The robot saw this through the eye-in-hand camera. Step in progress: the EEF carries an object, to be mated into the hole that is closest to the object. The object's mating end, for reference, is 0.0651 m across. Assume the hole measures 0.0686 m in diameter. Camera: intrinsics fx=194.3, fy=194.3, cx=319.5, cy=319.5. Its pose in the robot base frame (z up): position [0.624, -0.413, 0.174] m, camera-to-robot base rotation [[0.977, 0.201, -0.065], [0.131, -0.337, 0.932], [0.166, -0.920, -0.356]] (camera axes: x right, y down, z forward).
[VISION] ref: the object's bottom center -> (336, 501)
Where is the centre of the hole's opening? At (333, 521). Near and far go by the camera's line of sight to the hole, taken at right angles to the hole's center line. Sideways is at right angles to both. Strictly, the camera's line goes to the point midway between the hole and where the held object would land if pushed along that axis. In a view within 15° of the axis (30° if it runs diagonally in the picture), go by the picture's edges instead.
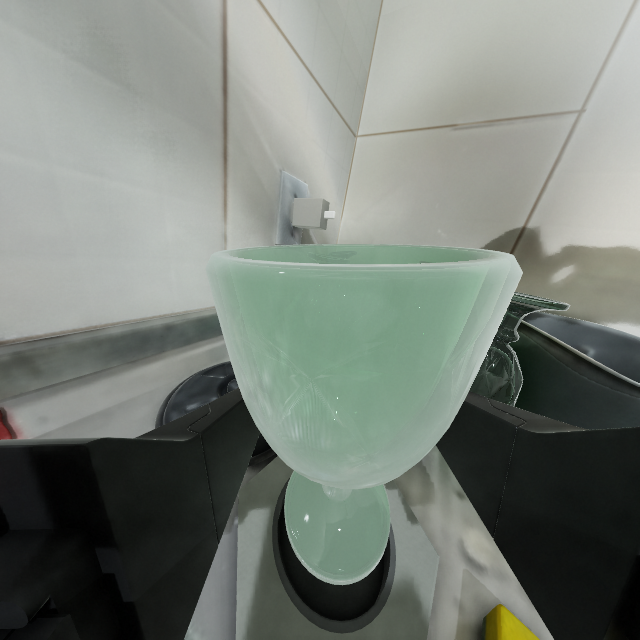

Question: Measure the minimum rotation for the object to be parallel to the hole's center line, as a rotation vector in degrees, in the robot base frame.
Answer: [-4, 9, 0]
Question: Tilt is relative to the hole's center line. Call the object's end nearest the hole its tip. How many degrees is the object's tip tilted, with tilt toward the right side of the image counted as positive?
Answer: 8°
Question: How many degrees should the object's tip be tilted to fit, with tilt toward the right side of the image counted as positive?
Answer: -8°
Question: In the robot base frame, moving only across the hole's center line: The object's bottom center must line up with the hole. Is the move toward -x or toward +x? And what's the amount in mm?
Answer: 0 mm
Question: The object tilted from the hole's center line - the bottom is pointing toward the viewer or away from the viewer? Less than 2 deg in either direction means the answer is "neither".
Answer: away
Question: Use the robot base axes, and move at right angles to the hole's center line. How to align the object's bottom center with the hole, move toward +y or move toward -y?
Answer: -y
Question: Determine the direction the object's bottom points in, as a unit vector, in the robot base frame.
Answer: [0.16, 0.07, -0.98]
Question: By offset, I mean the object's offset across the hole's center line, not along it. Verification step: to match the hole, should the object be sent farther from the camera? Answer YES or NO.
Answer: NO
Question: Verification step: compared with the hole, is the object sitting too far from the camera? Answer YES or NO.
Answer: YES
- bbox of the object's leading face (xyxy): [284, 450, 389, 584]
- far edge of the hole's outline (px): (350, 470)
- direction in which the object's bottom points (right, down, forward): [0.01, 0.92, 0.40]
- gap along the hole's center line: 7 mm
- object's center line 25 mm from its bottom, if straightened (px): (344, 476)
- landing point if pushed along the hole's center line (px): (334, 507)
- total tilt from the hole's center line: 10 deg
